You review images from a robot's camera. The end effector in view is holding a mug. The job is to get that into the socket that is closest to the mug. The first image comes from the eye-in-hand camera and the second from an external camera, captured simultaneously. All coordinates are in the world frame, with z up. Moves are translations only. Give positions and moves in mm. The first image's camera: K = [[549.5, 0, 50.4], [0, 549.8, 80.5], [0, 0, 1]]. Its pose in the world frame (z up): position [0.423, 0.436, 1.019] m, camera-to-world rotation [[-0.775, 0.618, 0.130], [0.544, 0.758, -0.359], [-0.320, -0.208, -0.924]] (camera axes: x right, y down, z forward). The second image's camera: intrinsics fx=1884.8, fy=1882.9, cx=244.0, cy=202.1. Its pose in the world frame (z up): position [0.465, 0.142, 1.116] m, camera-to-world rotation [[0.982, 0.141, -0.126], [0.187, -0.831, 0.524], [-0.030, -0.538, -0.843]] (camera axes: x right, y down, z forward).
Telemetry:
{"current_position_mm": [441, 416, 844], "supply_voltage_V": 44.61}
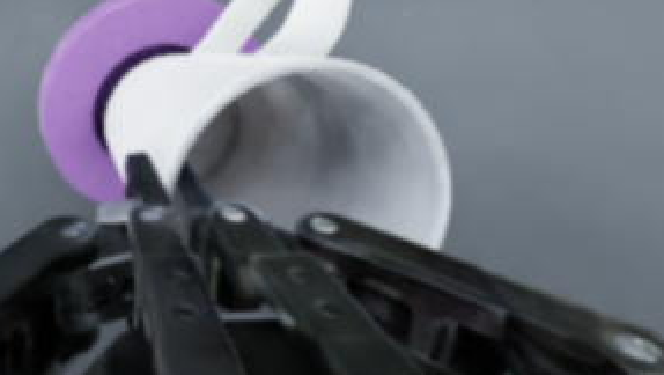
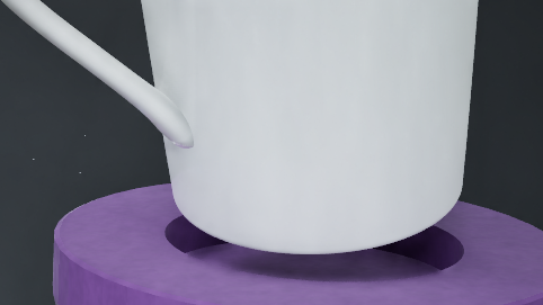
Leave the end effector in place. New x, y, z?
[441, 416, 844]
